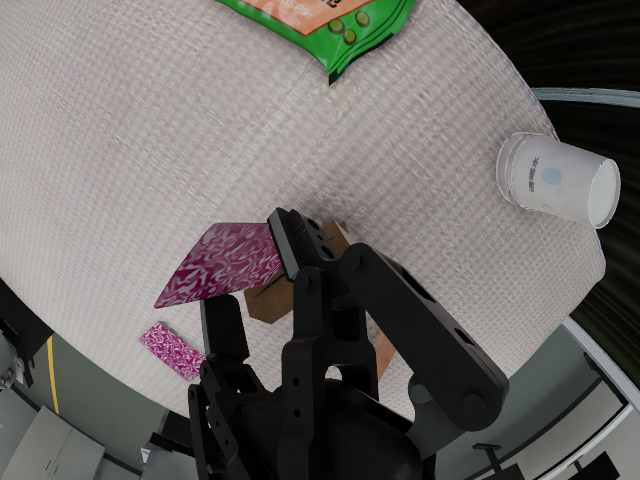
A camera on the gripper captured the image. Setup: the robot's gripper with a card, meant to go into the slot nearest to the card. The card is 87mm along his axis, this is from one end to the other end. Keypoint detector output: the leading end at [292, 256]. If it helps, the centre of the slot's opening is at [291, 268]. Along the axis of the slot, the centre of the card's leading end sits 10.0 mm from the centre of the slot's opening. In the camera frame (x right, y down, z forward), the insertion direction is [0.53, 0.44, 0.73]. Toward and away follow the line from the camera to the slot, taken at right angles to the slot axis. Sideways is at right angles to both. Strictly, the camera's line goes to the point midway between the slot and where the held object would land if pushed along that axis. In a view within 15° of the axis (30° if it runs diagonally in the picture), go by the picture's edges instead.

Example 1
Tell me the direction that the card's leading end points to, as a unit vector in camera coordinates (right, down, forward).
[0.42, -0.02, 0.91]
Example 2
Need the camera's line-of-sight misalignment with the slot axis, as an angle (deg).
45 degrees
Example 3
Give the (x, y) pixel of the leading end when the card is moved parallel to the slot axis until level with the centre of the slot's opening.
[301, 262]
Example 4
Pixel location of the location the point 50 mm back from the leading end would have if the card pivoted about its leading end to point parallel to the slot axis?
[234, 216]
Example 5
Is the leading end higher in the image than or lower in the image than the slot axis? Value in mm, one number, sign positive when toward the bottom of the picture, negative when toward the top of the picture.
-7
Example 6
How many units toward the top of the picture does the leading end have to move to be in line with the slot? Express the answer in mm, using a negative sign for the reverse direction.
-7
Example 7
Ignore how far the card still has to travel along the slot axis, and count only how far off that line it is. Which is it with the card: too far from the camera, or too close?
Too close to the camera, 5 mm.
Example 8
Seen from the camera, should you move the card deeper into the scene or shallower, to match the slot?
Deeper
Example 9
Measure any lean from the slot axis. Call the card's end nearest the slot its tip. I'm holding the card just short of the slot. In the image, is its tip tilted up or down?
Up
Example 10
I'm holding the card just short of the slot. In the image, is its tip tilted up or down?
Up
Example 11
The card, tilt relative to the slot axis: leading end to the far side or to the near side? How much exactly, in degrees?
Far side, 21 degrees
